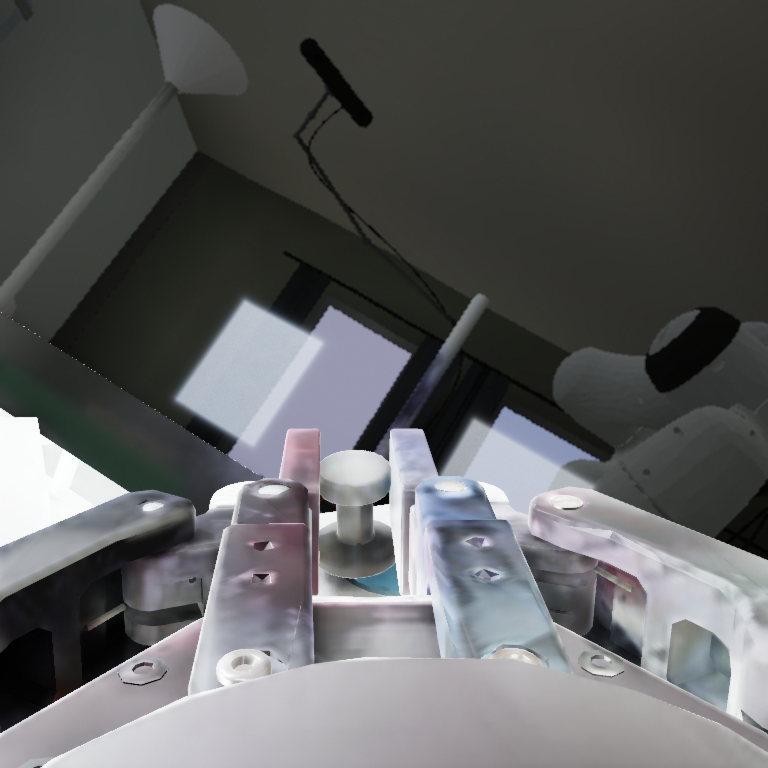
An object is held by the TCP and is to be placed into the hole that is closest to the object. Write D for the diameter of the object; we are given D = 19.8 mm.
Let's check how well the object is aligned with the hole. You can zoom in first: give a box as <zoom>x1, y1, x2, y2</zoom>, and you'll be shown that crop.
<zoom>210, 410, 490, 690</zoom>
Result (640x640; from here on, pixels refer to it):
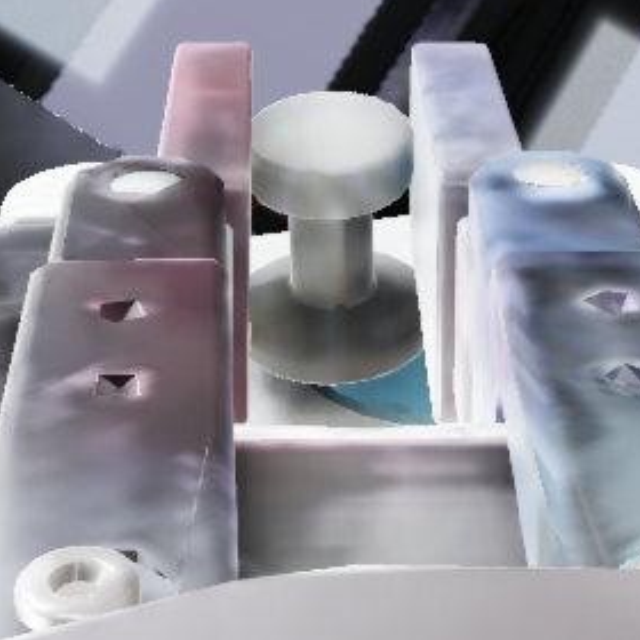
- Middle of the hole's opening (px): (395, 348)
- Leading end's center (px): (334, 326)
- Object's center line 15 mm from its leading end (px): (330, 193)
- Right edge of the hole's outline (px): (497, 371)
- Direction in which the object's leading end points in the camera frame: [0.01, 0.92, 0.39]
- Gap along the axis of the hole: 0.40 cm
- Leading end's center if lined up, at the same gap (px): (403, 315)
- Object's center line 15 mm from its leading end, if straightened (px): (362, 195)
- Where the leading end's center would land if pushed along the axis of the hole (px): (327, 360)
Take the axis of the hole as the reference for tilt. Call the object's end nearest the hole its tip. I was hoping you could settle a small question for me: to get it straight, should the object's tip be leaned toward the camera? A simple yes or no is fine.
Yes
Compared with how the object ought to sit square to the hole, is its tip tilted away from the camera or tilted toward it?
Away from the camera
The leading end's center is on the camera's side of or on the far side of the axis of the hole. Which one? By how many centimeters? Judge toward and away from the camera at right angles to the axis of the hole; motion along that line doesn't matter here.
0.45 cm to the camera's side
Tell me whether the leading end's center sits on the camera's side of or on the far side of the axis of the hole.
Camera's side
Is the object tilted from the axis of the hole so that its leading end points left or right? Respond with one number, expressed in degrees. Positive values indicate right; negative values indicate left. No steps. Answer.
11
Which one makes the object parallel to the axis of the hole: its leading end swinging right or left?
Left
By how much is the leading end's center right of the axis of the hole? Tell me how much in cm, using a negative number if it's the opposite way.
-0.64
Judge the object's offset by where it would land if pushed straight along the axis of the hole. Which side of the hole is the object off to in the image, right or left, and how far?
Left, 6.4 mm
